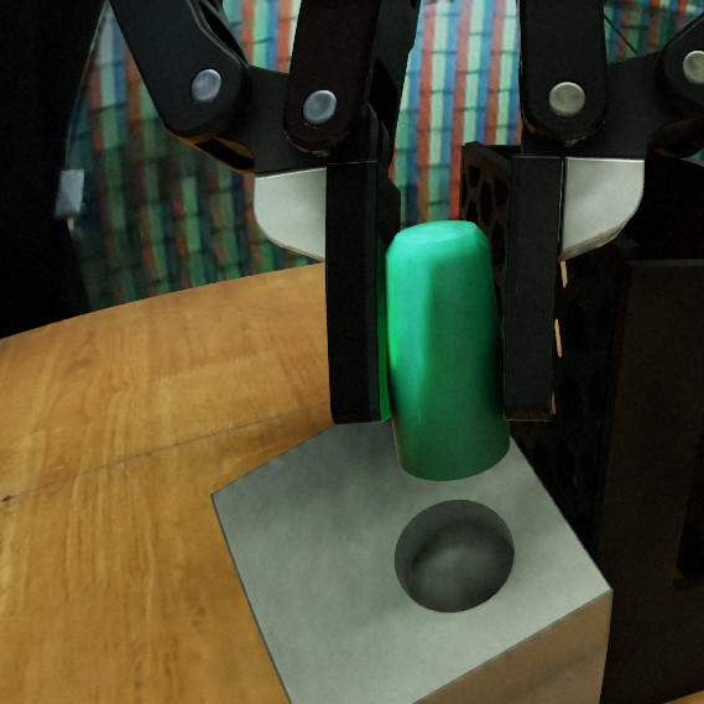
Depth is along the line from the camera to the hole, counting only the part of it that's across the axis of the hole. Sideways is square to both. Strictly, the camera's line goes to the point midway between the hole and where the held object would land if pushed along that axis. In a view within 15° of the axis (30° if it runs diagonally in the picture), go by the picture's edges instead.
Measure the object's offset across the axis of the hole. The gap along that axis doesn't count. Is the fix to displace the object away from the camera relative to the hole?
No
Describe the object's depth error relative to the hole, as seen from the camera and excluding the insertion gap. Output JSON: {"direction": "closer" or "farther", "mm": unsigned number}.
{"direction": "farther", "mm": 6.7}
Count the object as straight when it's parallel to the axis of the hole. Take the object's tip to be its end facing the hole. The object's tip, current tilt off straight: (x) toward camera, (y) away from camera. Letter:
x
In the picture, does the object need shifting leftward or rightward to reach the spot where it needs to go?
It needs shifting leftward.
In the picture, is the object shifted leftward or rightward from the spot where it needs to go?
It's shifted rightward.
